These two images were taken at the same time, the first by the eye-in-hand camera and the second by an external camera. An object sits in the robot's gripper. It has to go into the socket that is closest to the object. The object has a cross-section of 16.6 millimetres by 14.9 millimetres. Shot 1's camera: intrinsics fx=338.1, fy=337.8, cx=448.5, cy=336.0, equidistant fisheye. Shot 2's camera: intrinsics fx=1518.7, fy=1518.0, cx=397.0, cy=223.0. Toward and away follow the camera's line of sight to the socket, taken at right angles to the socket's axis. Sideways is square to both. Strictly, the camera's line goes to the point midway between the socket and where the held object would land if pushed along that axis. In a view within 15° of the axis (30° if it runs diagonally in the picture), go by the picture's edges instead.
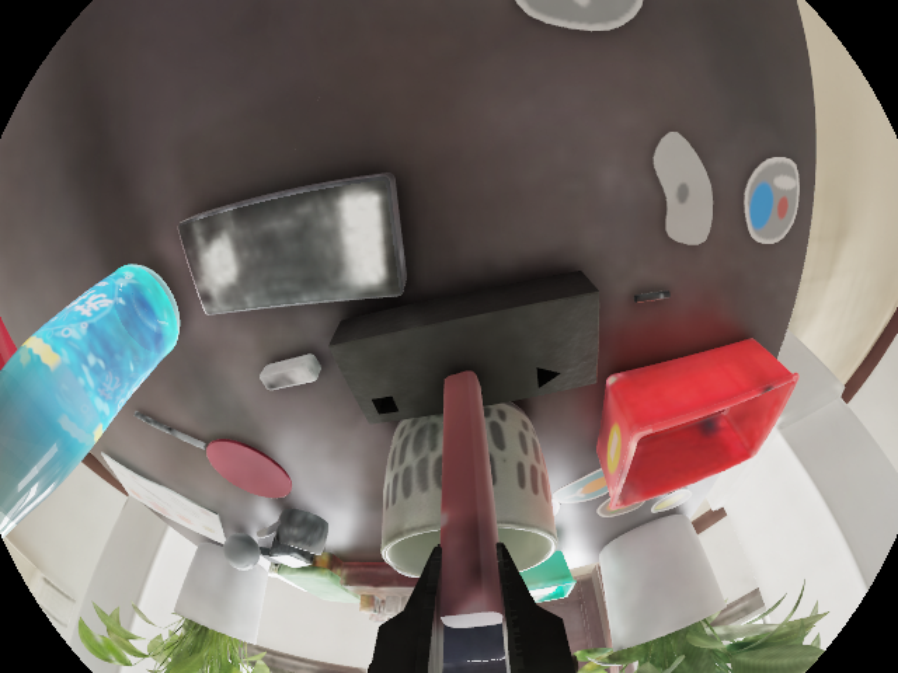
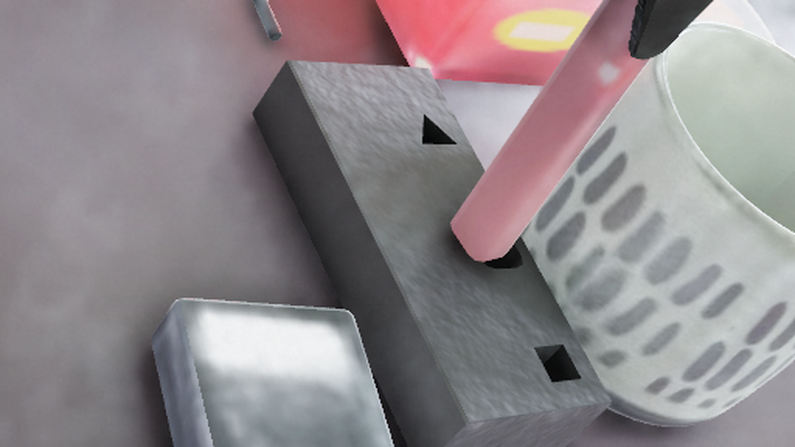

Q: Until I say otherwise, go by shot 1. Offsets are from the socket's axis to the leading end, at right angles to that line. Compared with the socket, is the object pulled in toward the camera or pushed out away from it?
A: Pulled in

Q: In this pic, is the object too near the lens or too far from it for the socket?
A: Too near

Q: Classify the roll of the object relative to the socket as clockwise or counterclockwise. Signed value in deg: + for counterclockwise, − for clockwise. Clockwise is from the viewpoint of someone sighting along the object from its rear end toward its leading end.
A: 6

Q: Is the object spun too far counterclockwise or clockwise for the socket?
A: Counterclockwise

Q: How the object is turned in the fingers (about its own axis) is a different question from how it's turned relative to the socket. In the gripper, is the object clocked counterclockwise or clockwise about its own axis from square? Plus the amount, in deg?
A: 13 deg counterclockwise

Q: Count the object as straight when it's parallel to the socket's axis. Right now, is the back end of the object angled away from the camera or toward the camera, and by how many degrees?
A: Toward the camera, 6 degrees

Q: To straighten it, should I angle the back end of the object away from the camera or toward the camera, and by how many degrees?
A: Away from the camera, 6 degrees
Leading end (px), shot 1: (462, 385)
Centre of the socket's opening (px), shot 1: (463, 392)
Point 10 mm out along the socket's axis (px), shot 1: (464, 406)
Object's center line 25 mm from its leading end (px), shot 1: (464, 417)
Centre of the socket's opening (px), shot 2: (493, 243)
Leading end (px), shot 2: (478, 237)
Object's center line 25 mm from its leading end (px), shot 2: (516, 184)
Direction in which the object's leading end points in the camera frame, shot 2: [-0.40, 0.61, 0.68]
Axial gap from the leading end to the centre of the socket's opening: 2.3 mm
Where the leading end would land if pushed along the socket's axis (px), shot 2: (474, 242)
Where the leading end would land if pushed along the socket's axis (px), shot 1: (462, 382)
